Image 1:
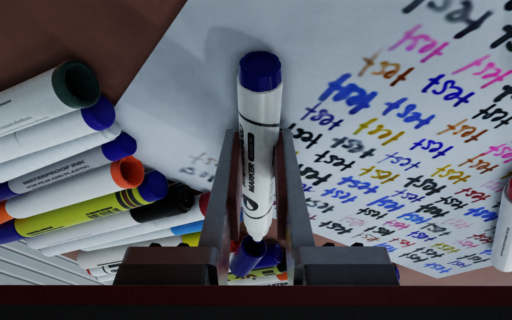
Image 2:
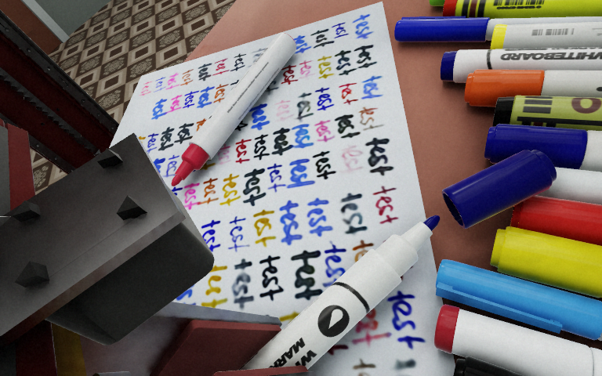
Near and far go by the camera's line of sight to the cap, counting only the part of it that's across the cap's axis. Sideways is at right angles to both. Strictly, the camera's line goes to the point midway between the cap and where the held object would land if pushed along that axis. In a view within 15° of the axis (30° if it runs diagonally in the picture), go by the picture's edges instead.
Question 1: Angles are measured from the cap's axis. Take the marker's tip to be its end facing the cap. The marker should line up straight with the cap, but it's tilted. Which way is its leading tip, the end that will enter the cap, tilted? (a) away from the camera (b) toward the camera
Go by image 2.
a

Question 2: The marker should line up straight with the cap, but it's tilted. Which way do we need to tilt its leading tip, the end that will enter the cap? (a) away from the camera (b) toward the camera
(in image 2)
b

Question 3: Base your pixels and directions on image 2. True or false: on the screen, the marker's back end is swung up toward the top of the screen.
False
